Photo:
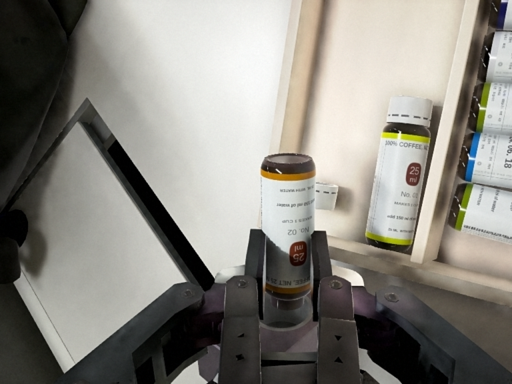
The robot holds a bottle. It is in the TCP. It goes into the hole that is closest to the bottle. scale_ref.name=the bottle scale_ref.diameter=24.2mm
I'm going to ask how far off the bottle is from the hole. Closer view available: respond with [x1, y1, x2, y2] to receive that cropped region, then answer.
[150, 104, 430, 384]
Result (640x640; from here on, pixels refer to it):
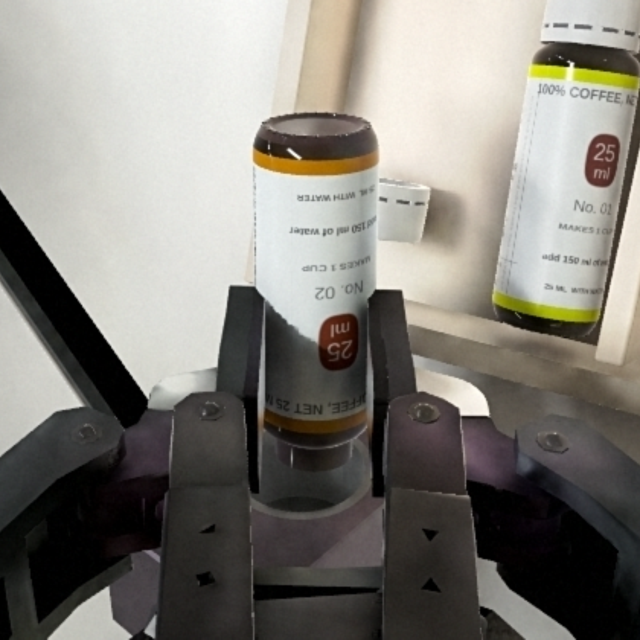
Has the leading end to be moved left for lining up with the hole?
yes
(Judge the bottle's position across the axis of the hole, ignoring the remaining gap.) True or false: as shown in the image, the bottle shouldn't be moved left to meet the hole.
False
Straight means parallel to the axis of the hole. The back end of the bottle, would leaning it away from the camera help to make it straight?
No
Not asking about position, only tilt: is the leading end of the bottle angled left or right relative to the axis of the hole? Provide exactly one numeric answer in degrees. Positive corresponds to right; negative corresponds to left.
-1
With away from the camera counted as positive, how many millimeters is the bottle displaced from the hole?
-7 mm
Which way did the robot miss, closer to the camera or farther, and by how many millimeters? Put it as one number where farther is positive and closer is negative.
-7 mm
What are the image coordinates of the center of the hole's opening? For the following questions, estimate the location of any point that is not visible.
(299, 466)
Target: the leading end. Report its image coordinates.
(313, 450)
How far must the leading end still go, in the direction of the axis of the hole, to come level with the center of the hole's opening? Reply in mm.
10 mm
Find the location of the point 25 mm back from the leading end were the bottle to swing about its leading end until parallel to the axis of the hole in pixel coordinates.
(313, 351)
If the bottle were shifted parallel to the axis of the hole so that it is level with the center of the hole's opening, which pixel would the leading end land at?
(313, 486)
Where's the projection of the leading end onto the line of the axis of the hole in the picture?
(299, 430)
